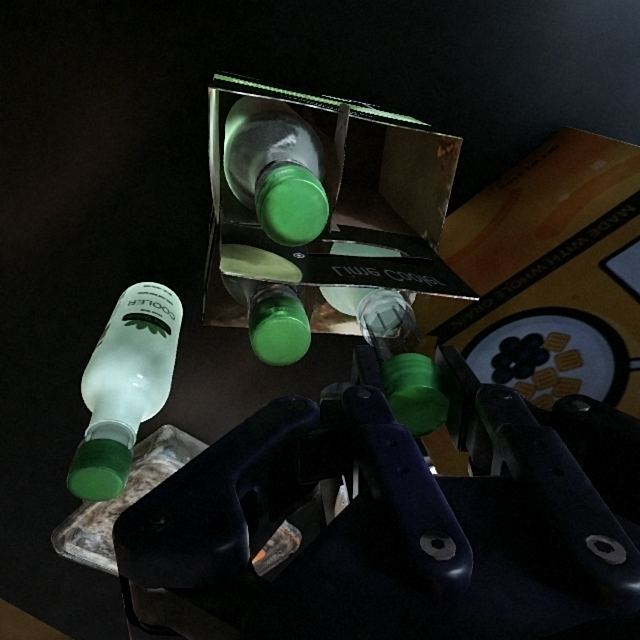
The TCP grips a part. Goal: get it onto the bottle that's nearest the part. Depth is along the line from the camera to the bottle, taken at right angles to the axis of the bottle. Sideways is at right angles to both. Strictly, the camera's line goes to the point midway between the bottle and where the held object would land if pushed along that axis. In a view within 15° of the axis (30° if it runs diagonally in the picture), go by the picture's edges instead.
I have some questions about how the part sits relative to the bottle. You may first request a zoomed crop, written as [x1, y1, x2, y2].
[280, 250, 490, 460]
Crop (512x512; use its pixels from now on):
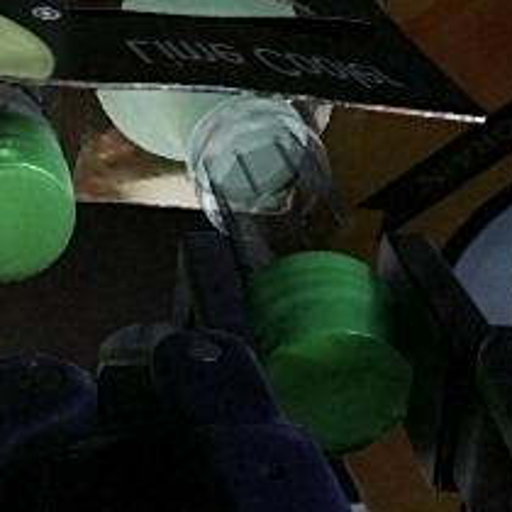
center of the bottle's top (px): (289, 227)
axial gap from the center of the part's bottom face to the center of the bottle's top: 30.6 mm
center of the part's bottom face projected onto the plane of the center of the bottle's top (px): (250, 205)
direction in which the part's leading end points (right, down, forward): [-0.01, -0.55, 0.83]
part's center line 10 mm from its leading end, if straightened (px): (328, 359)
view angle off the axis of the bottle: 39°
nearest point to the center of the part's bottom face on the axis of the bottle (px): (349, 337)
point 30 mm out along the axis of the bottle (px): (348, 335)
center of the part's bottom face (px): (306, 315)

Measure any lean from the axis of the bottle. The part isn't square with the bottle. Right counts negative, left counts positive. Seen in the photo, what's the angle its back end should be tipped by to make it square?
-9°

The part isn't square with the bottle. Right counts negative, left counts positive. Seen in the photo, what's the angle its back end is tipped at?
9°
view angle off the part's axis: 42°

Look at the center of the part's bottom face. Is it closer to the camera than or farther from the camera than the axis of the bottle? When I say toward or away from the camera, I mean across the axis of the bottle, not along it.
closer

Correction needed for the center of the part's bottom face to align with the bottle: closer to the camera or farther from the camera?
farther
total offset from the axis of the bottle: 9.1 mm
